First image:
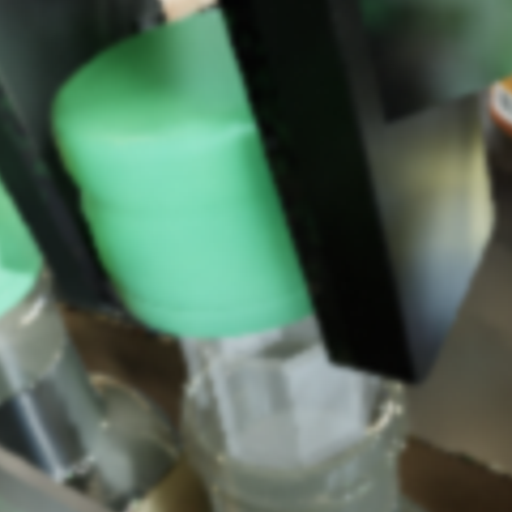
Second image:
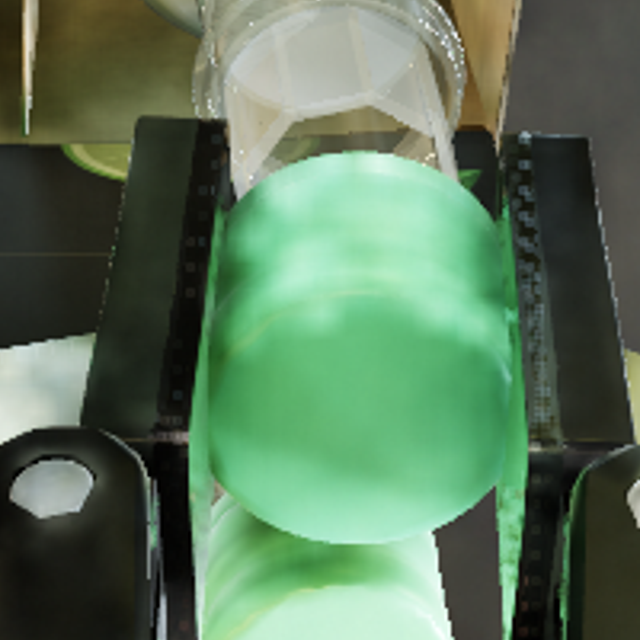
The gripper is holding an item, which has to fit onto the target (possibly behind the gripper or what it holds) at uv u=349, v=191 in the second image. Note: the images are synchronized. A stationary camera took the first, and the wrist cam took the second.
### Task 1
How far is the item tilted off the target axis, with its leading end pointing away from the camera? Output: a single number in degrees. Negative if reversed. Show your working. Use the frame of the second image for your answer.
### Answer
If it were straight, the item would be seen about 37° from end-on
It's seen about 36° from end-on
Its tail end leans 37 - 36 = 1° closer to the camera, so its leading end points farther from the camera
So: 1
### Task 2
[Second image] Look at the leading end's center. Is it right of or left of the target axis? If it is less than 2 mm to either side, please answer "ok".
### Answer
ok
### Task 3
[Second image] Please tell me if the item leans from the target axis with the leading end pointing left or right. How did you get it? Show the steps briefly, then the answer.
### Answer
Leading end at (357, 278)
10 mm back along its center line: (358, 353)
If it were straight, that would be at (371, 355)
The difference has a component of 12.7 px left
At about 12.75 px/mm, that's 12.7 / 12.75 = 1.0 mm
Its tail end leans asin(1.0 / 10) = 6° that way, so its leading end points right
So: Right
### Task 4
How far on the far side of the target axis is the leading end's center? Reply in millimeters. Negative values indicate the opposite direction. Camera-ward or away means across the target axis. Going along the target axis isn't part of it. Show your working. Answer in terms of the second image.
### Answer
The second image: leading end at (357, 278), target at (349, 191)
The first image: leading end at (247, 247), target at (273, 298)
Let g be the gap along the axis, d the offset away from the second image's camera, and s the offset to the right in the second image
s ≈ -0.6 mm
In the second image it looks 7.2 mm out along the axis: 0.57 g + 0.82 d = 7.2
In the first image it looks 5.0 mm out along the axis: 0.74 g - 0.62 d - 0.27 s = 5.0
Solving: g = 8.8 mm, d = 2.7 mm
So: 2.7
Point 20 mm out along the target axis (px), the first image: (245, 127)
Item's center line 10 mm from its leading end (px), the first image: (221, 153)
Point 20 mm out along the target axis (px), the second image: (375, 336)
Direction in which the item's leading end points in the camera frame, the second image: [-0.02, -0.47, 0.88]
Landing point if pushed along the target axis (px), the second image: (347, 217)
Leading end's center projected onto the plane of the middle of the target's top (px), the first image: (259, 315)
